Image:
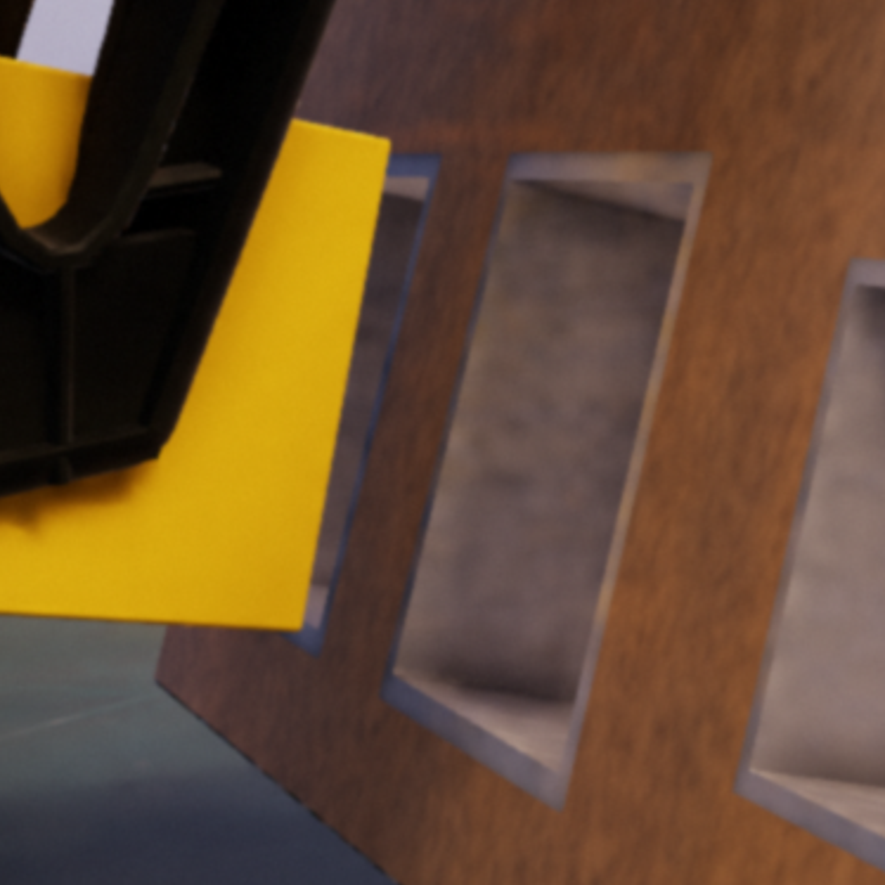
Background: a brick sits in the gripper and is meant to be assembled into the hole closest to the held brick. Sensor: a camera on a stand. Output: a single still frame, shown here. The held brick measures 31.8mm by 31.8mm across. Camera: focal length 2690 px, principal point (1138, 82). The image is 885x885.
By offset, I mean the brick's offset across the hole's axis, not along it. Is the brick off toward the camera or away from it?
away
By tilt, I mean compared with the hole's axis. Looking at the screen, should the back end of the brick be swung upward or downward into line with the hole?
upward
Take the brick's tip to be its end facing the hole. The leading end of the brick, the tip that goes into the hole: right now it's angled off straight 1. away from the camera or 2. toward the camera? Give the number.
1
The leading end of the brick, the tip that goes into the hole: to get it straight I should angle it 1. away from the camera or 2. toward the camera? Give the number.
2
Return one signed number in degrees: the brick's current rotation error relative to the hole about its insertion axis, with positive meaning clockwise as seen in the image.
-1.9
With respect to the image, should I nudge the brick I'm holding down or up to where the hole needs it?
down
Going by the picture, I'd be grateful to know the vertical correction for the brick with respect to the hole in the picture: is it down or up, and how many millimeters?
Down, 1.5 mm
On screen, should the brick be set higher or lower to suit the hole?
lower
